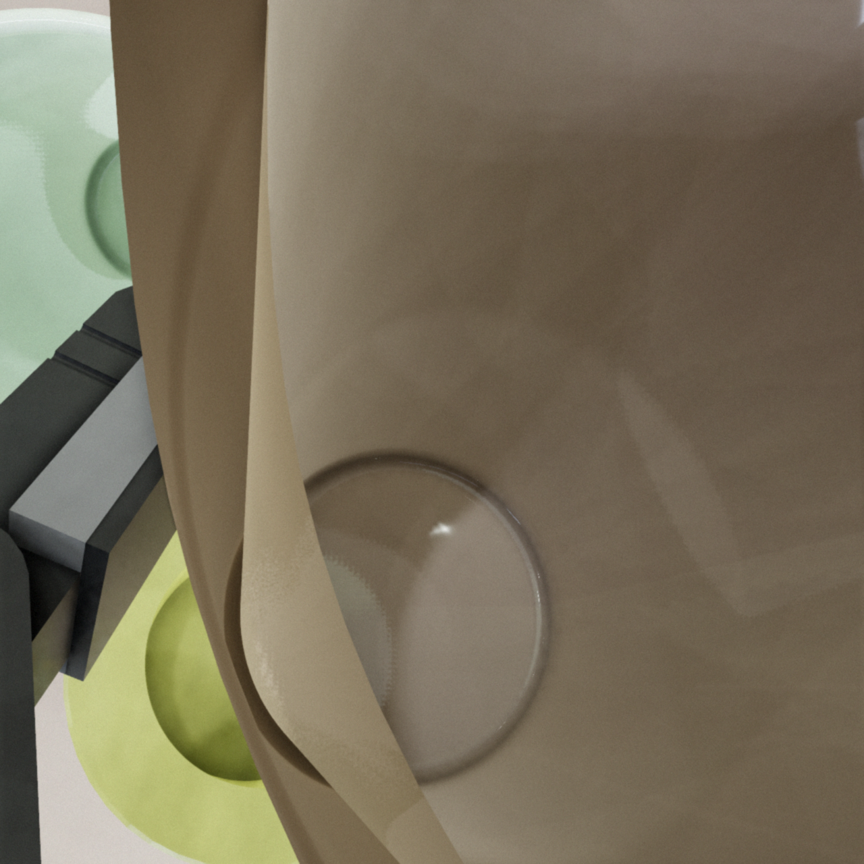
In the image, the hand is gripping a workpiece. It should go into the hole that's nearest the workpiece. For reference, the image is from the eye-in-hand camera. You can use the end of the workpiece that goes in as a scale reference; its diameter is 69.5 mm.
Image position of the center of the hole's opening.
(278, 650)
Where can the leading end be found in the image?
(400, 608)
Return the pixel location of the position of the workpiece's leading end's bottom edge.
(396, 799)
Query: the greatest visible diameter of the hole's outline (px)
262
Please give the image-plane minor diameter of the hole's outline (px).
246
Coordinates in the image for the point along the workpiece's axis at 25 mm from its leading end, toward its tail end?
(444, 589)
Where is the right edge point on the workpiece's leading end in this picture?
(553, 617)
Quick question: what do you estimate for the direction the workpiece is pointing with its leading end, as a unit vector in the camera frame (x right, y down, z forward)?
[-0.32, 0.34, 0.88]
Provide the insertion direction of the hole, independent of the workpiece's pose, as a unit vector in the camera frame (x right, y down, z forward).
[-0.38, 0.36, 0.85]
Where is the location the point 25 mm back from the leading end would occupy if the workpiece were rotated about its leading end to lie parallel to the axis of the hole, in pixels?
(453, 585)
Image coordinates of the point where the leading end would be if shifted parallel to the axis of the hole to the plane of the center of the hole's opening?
(294, 655)
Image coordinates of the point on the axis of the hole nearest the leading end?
(376, 599)
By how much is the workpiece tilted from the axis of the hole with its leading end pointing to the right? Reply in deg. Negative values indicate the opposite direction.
4
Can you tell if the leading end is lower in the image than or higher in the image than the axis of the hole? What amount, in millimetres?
1.4 mm lower
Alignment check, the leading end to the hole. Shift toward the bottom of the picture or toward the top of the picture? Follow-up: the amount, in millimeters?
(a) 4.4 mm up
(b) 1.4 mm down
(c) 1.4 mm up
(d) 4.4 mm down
c
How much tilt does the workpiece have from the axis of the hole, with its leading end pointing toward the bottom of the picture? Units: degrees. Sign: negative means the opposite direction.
-2
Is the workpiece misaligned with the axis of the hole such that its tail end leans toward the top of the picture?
No
